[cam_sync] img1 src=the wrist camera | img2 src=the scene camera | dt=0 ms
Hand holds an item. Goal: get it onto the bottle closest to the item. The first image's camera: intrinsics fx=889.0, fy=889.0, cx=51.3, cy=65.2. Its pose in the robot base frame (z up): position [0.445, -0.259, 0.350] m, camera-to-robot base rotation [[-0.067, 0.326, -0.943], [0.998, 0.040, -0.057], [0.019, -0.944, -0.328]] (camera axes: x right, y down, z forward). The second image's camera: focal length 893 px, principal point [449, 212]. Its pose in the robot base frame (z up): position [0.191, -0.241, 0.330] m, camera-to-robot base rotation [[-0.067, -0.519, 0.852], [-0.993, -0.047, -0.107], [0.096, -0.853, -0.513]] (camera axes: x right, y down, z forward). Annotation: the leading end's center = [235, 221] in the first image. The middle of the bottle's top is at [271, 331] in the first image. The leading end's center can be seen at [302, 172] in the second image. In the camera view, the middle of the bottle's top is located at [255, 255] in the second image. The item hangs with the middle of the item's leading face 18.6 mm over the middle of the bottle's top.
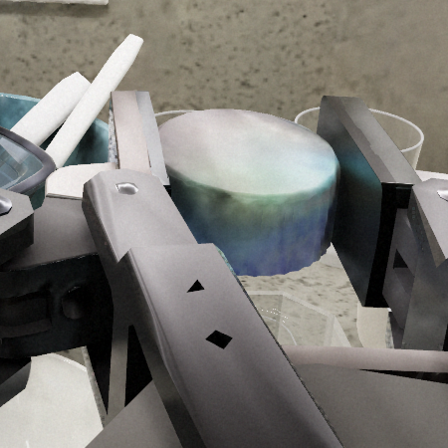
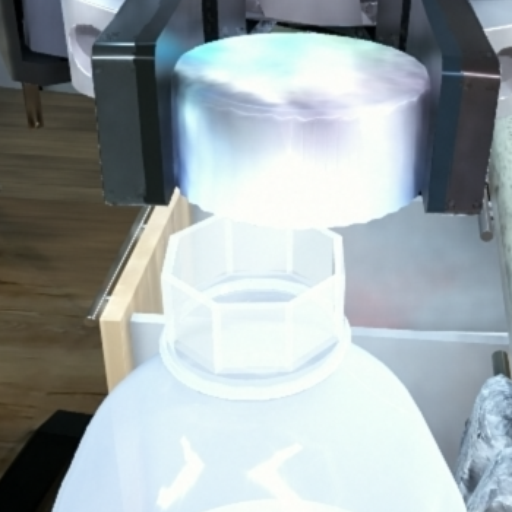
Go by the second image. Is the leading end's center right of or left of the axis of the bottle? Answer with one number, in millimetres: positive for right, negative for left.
+6.6
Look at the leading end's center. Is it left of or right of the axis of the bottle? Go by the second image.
right
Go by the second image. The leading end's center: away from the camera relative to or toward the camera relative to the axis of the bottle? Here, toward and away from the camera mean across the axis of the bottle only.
toward
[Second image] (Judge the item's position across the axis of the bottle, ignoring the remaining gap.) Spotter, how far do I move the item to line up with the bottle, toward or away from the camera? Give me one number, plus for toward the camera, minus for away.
-7.3 mm
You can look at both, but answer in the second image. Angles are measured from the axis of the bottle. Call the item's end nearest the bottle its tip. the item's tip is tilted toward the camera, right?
yes
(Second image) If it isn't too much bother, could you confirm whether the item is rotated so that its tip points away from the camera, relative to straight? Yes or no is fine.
No
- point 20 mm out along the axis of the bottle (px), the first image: [283, 234]
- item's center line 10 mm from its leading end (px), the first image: [241, 173]
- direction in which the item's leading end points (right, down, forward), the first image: [-0.03, 0.92, 0.40]
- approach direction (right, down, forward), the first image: [-0.02, 0.94, 0.33]
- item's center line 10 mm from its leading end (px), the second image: [302, 103]
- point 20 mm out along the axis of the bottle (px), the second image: [253, 138]
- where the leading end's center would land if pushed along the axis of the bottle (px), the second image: [300, 283]
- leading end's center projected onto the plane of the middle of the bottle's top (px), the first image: [227, 308]
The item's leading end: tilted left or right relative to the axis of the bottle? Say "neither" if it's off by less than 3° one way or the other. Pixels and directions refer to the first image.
neither
